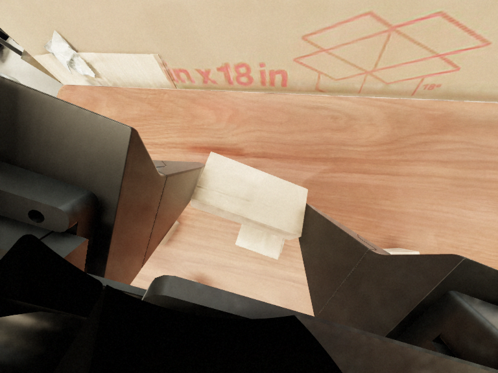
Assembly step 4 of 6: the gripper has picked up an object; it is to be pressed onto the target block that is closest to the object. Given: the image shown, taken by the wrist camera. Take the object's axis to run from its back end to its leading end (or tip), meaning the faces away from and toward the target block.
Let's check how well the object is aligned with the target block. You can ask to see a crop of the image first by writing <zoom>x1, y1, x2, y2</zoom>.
<zoom>170, 130, 320, 280</zoom>
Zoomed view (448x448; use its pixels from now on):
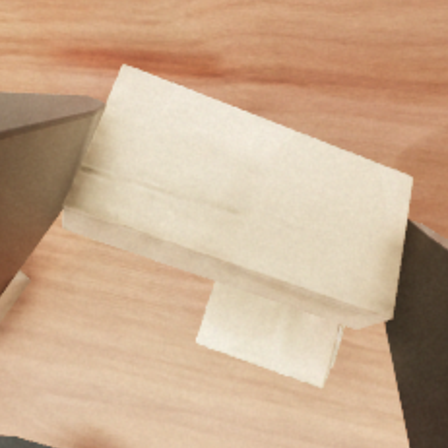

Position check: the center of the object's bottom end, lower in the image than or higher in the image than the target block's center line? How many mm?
higher, 17.6 mm

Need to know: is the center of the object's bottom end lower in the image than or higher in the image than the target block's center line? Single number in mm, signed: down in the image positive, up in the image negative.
-17.6

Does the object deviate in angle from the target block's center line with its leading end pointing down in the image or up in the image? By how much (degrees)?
down, 11.1°

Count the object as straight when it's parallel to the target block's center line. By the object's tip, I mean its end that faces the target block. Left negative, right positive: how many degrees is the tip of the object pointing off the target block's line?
-27.7°

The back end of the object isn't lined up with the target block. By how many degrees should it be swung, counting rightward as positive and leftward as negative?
-27.7°

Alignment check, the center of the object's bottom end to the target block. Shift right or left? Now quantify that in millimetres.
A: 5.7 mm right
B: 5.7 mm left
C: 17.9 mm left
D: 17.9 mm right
A
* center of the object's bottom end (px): [234, 213]
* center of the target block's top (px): [275, 300]
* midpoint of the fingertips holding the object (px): [243, 187]
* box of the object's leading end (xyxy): [61, 99, 379, 330]
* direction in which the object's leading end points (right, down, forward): [-0.28, 0.36, 0.89]

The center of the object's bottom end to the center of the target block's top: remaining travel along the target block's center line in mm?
Hard to tell when looking along the axis: probably 9 to 23 mm. A side view would settle it.
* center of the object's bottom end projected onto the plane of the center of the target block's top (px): [250, 221]
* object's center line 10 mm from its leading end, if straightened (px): [223, 207]
